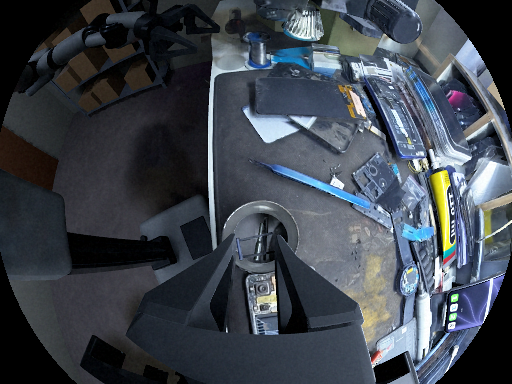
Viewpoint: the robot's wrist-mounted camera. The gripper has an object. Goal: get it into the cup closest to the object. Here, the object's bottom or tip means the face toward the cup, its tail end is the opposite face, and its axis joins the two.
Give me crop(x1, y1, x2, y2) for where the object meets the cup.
crop(180, 160, 360, 340)
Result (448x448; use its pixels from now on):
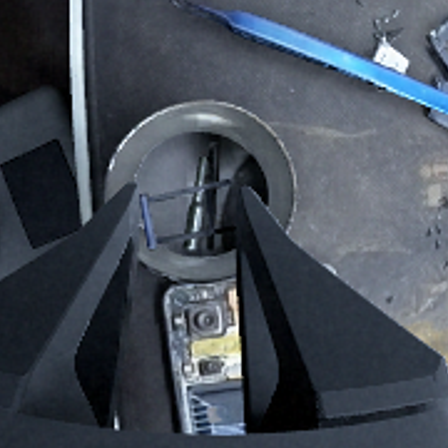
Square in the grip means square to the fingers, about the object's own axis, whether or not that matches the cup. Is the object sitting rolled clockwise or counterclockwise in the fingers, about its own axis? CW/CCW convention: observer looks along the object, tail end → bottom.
counterclockwise
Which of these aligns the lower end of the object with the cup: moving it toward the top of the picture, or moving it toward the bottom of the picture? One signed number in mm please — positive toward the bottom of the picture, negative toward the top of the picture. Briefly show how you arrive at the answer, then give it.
Bottom at [189, 214], cup at [200, 193]
Gap along the axis ≈ 5.2 mm
Pushed straight in, it lands at [190, 214]
Its miss has a component of 21.1 px toward the bottom of the picture
Scale that way ≈ 3.38 px/mm
Offset = 21.1 / 3.38 = 6.2 mm
Answer: -6.2
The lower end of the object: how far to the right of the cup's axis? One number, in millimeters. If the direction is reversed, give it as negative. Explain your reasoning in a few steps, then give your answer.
Bottom at [189, 214], cup at [200, 193]
Gap along the axis ≈ 5.2 mm
Pushed straight in, it lands at [190, 214]
Its miss has a component of 10.0 px left
Scale that way ≈ 3.42 px/mm
Offset = 10.0 / 3.42 = 2.9 mm
Answer: -2.9
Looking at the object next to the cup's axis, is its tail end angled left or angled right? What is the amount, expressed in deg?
Can't tell exactly from this view: somewhere between 14 deg left and 51 deg right. I'd look again from closer, or from another side.
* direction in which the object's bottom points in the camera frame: [0.01, 0.47, 0.88]
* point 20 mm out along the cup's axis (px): [200, 191]
